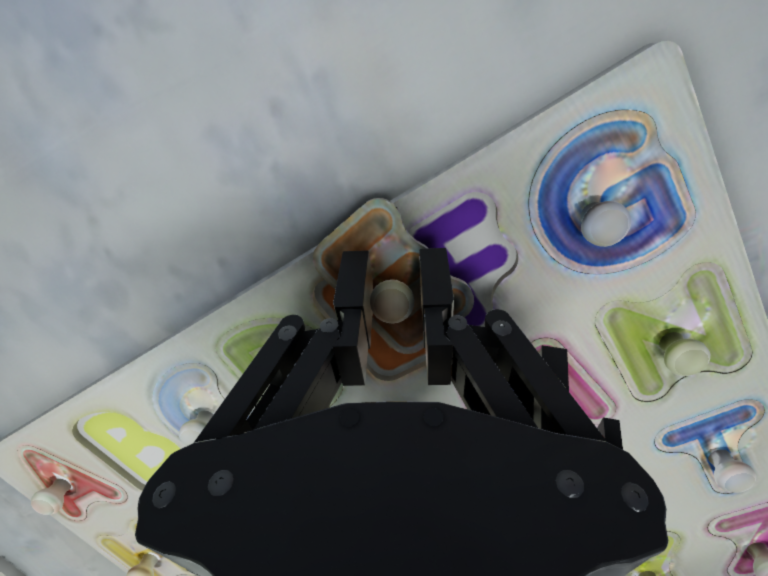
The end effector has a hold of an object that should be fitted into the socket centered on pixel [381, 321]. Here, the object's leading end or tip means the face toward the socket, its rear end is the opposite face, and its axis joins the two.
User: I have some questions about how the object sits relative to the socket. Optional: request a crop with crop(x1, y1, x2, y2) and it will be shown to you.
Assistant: crop(150, 50, 600, 500)
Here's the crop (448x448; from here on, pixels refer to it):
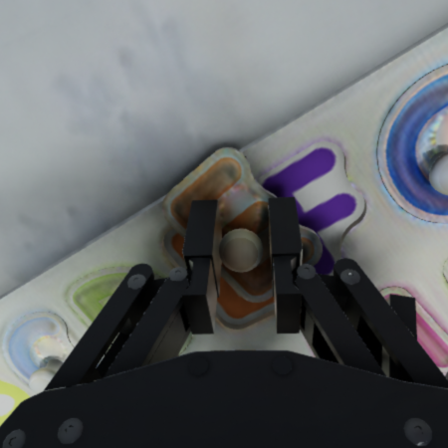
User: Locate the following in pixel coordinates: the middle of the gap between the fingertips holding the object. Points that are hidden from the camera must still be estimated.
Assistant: (244,223)
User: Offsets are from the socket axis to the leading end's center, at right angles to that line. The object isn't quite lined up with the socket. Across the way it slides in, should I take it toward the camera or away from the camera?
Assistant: away
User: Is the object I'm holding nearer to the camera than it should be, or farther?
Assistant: It's nearer than it should be.
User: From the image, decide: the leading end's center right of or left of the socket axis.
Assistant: Right
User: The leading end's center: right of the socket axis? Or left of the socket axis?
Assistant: Right
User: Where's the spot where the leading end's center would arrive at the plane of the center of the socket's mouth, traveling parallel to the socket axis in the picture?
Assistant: (244,217)
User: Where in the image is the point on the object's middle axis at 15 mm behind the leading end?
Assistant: (241,242)
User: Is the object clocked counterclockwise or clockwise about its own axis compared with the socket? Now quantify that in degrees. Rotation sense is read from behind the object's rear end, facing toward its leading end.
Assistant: Counterclockwise, 8 deg
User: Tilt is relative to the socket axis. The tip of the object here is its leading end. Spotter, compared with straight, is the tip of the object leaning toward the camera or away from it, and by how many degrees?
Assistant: Away from the camera, 7°
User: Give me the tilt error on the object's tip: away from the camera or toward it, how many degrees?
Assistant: Away from the camera, 7°
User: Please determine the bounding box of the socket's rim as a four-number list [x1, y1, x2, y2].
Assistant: [152, 192, 305, 336]
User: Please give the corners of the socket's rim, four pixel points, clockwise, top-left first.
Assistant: (152,241), (228,192), (305,298), (232,336)
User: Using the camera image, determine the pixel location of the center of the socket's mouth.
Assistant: (230,270)
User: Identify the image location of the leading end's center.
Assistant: (243,226)
